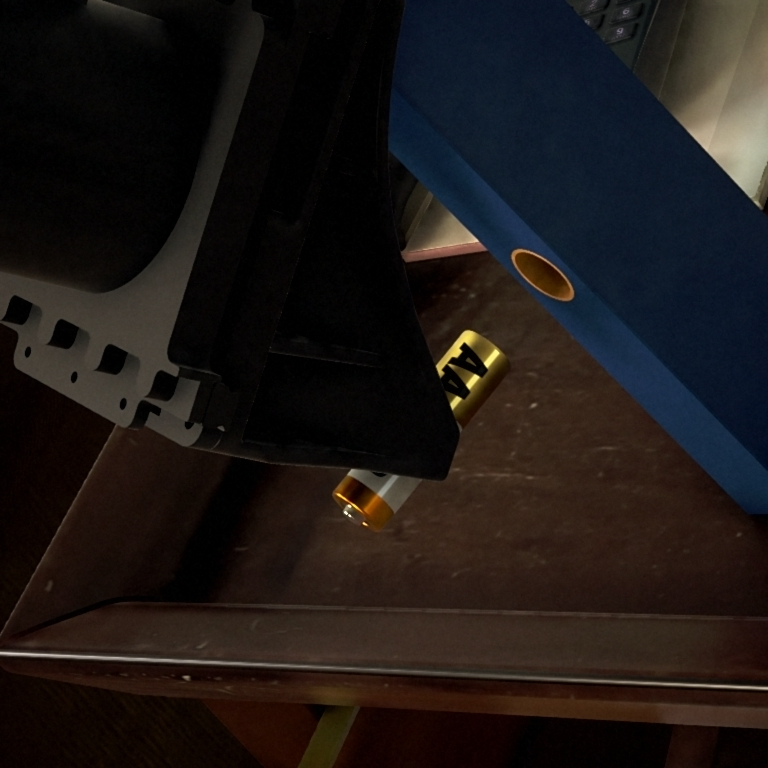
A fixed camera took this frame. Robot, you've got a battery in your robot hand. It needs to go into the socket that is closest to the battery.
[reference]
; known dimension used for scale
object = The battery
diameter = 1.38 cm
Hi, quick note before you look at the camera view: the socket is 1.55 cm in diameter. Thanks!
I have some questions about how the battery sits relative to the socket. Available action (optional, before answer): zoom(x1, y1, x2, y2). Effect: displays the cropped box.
zoom(320, 160, 690, 530)
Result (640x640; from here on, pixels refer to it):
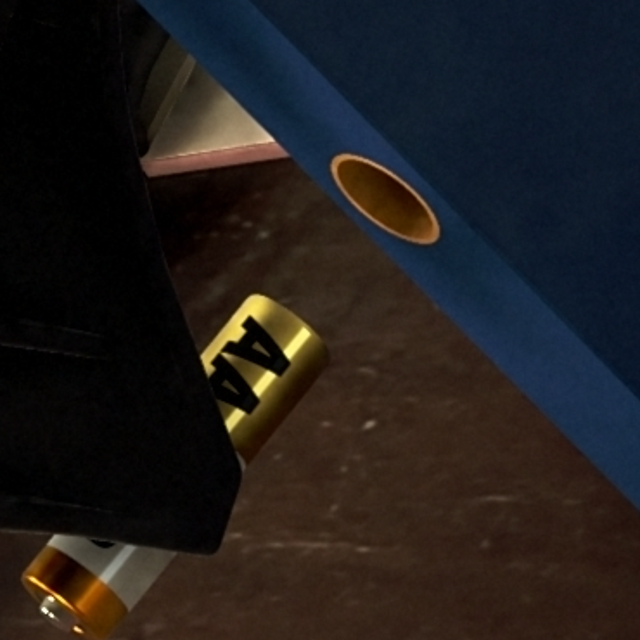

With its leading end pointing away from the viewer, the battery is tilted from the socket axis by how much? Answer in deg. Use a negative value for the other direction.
-7

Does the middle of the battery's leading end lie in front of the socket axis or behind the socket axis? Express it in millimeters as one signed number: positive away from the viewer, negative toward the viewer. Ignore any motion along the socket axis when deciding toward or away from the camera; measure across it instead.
-3.2

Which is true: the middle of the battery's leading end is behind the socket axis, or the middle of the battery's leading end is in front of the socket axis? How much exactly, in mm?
3.2 mm in front

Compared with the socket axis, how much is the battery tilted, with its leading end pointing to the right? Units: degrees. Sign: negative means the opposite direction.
1

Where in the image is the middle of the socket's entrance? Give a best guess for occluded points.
[385, 199]

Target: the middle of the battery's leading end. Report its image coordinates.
[292, 326]

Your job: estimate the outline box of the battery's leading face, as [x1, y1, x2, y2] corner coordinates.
[251, 292, 333, 360]

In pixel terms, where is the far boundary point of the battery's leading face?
[284, 336]

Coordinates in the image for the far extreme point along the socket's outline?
[371, 216]

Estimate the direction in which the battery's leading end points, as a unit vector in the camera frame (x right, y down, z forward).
[0.62, -0.76, 0.20]

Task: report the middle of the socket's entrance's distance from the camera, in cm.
62.8 cm

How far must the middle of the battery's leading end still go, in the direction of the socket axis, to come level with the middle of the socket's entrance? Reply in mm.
23.7 mm

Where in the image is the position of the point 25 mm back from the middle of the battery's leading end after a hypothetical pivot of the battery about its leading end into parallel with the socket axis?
[181, 469]

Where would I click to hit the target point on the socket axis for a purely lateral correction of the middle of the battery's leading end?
[283, 330]

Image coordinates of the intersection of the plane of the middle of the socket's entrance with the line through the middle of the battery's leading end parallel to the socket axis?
[394, 194]
